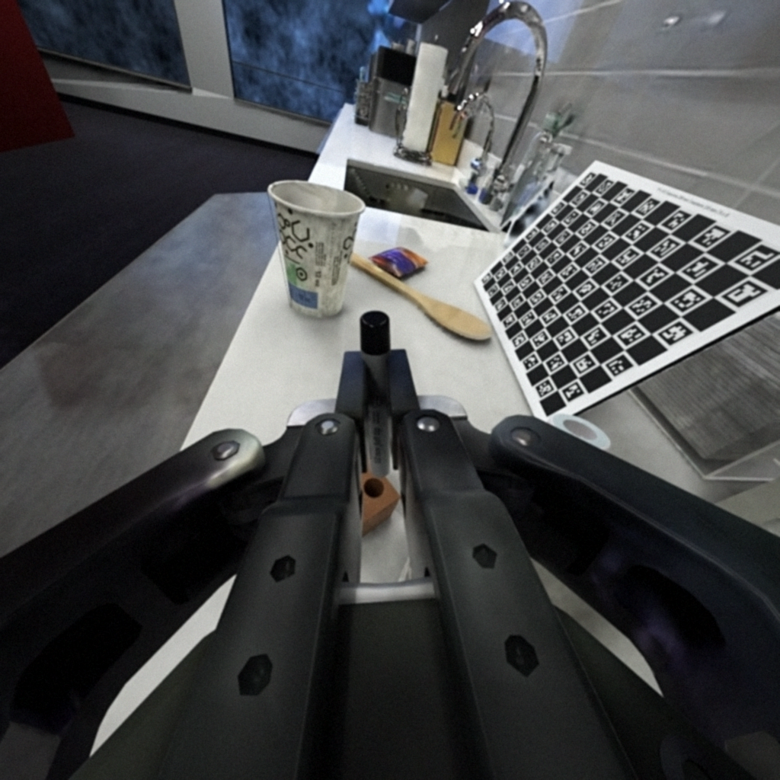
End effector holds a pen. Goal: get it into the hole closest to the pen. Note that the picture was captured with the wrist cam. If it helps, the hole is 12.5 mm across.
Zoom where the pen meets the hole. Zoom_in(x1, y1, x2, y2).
zoom_in(310, 410, 450, 550)
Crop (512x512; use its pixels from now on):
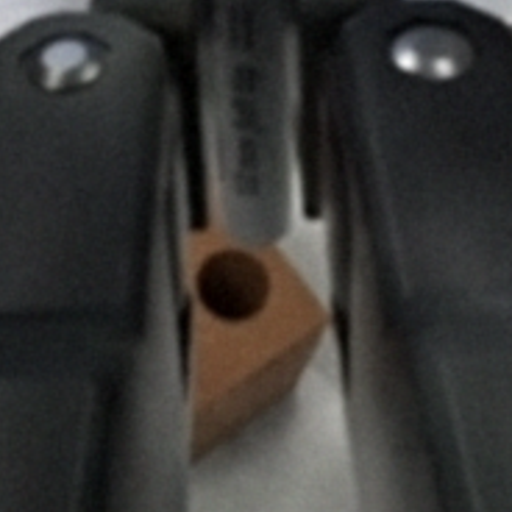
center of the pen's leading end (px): x=255, y=212
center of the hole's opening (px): x=233, y=284
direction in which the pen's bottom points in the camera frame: [-0.01, 0.69, 0.72]
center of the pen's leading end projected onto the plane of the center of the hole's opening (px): x=222, y=307
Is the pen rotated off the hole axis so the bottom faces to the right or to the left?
right
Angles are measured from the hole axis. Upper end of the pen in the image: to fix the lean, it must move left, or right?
right
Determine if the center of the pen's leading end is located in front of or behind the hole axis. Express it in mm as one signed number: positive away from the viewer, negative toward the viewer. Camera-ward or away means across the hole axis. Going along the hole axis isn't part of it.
-4.3
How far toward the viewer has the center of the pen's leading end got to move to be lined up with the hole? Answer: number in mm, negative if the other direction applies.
-4.3
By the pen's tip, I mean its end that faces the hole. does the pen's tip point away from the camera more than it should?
yes
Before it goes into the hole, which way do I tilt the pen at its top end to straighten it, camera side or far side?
Far side
